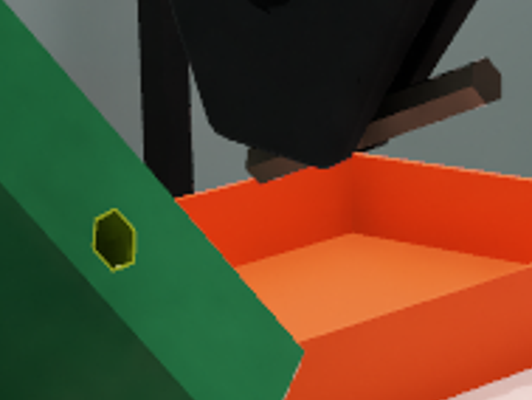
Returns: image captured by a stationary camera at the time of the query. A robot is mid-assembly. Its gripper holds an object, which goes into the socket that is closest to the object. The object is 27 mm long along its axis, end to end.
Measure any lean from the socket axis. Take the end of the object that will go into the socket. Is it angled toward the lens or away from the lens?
Away from the lens
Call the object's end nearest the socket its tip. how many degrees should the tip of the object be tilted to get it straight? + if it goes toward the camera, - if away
+2°
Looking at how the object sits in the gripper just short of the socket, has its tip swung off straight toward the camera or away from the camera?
Its tip has swung 2° away from the camera.
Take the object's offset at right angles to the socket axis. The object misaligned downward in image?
No
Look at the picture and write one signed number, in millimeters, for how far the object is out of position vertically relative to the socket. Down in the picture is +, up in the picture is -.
-2 mm
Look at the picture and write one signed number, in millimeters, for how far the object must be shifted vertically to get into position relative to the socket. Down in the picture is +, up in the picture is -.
+2 mm
